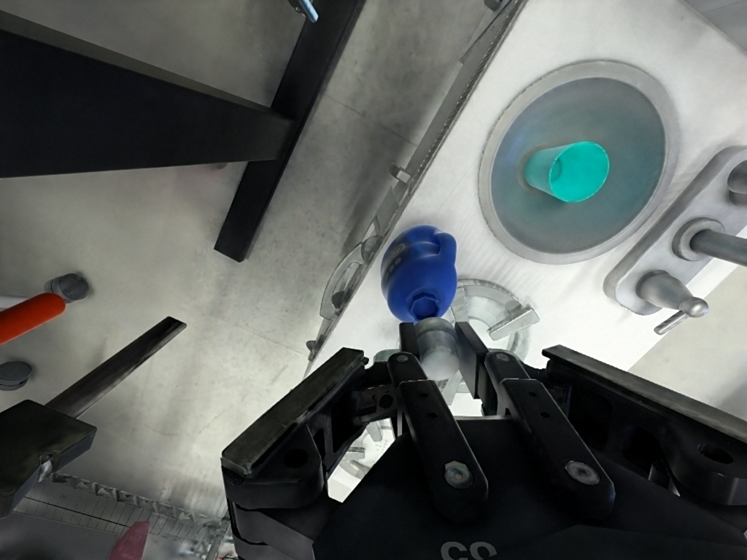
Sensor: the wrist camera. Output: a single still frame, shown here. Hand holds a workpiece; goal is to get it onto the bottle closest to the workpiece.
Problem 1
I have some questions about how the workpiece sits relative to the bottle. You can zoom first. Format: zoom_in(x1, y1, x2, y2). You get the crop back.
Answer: zoom_in(350, 230, 470, 350)
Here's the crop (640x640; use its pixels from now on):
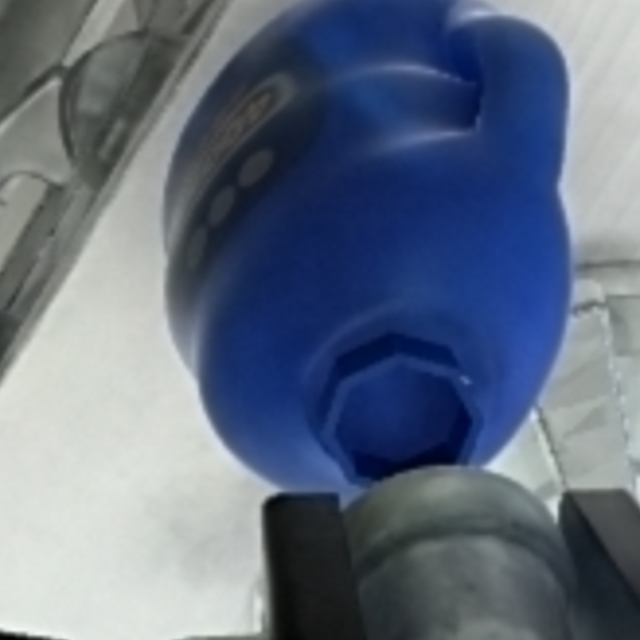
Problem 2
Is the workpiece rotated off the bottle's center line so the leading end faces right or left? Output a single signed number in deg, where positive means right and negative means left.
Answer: 0.0
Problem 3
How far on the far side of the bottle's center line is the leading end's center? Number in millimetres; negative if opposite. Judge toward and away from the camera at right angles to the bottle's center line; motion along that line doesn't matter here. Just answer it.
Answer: -3.8
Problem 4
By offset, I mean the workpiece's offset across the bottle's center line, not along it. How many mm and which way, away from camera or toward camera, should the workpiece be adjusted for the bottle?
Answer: 3.8 mm away from the camera.
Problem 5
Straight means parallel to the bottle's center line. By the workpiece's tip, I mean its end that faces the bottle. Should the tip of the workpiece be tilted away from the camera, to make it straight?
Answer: Yes
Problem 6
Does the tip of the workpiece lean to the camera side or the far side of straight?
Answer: It leans to the camera side, by 4.9°.
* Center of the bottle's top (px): x=402, y=428
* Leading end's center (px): x=439, y=564
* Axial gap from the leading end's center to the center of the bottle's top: 36.9 mm
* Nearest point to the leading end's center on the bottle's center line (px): x=448, y=596
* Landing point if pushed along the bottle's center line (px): x=395, y=401
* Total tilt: 4.9°
